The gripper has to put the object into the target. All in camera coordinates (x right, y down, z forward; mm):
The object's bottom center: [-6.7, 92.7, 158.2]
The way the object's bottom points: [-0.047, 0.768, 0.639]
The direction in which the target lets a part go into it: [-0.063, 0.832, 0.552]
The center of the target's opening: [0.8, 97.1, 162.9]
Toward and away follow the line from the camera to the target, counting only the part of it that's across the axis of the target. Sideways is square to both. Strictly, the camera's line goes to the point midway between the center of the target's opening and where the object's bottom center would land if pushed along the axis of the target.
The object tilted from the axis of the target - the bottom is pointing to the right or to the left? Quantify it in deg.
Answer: 0°
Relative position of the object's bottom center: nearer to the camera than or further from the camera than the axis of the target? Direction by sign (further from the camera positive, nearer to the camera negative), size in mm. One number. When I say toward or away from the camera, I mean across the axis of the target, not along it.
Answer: -2
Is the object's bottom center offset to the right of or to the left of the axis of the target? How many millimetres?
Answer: 8 mm left
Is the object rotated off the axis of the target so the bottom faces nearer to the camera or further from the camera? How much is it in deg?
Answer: 6° further
